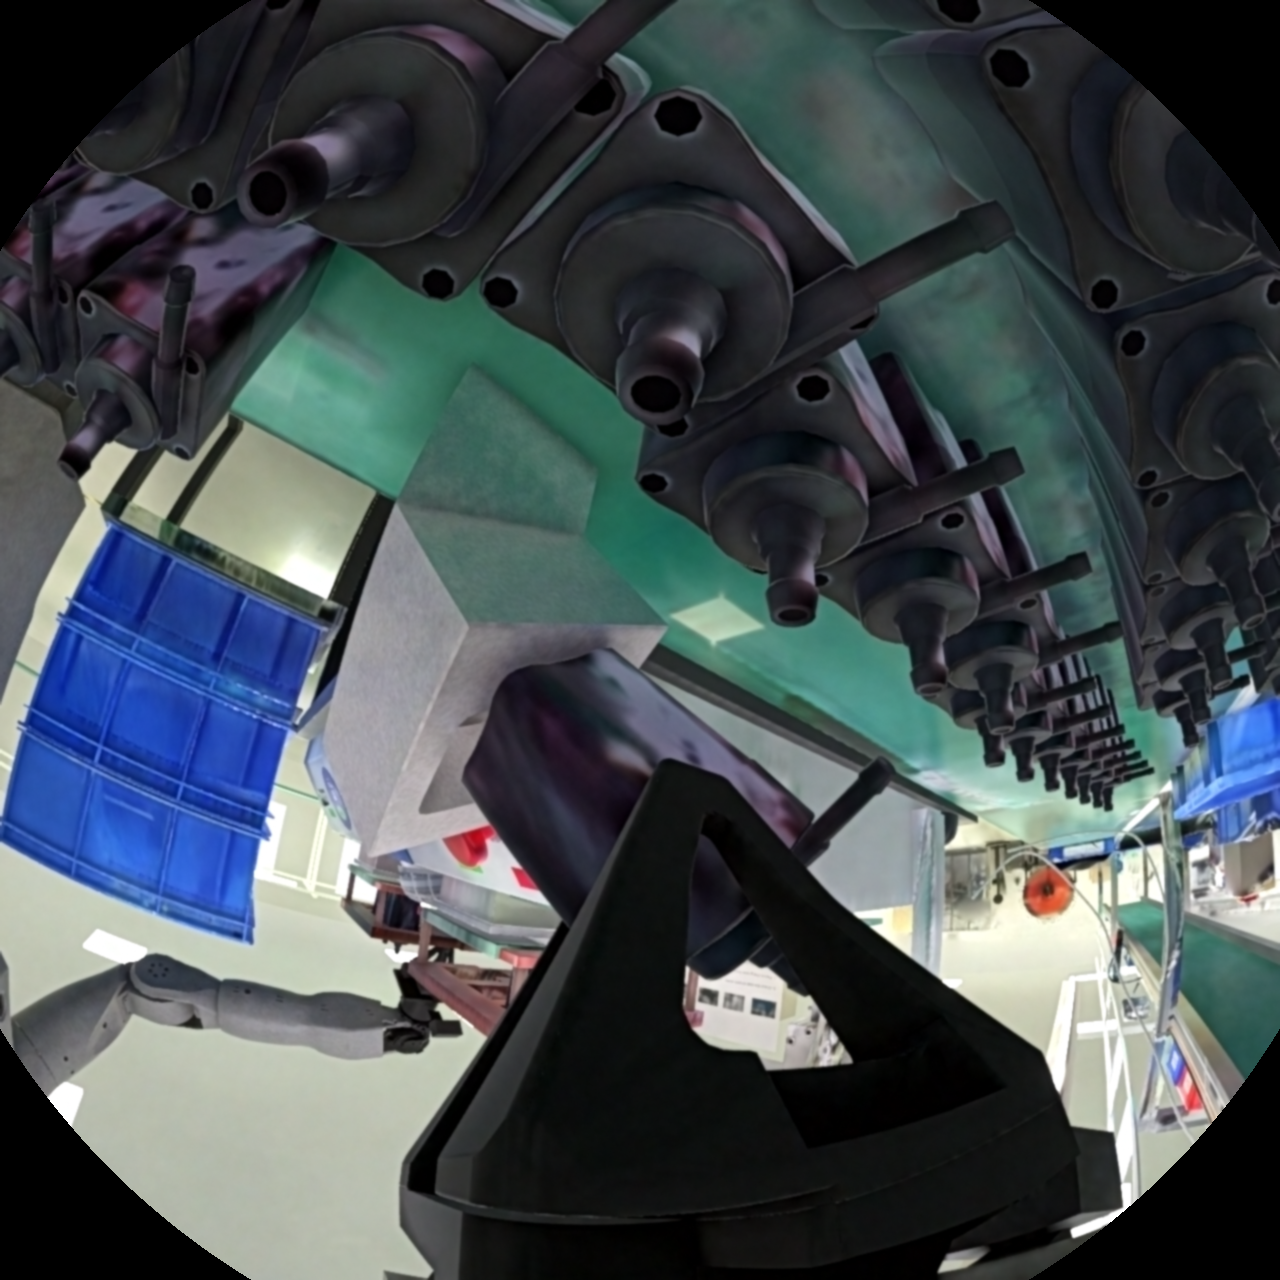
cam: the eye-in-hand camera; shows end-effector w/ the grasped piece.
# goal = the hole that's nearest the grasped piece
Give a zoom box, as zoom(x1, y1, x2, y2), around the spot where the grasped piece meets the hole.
zoom(190, 500, 940, 1250)
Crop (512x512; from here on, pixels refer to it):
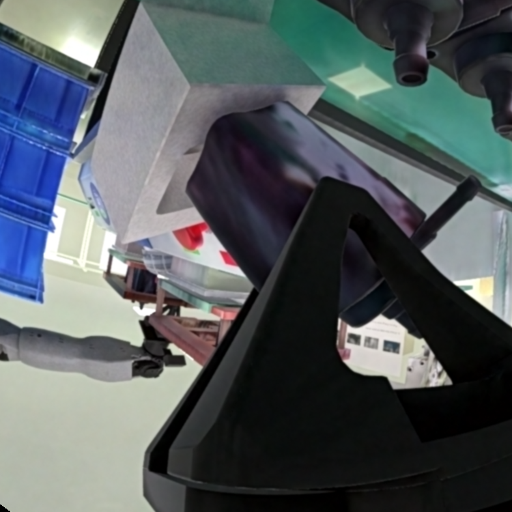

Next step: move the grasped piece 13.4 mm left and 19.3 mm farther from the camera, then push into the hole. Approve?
Not yet. Tilt the grasped piece's tail end 7° left, pivoting on its leading end. Twist it 3° clockwise, as seen from its tail end. Then make that move, and slide it straight in.
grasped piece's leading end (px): (236, 146)
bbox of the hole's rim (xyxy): [152, 134, 276, 217]
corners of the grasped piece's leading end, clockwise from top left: (213, 114), (292, 97), (253, 167), (180, 196)
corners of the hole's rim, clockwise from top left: (187, 145), (276, 134), (232, 196), (152, 217)
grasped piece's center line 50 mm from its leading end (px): (338, 251)
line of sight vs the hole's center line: 65°
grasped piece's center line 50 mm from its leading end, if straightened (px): (324, 263)
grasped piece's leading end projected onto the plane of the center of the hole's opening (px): (231, 138)
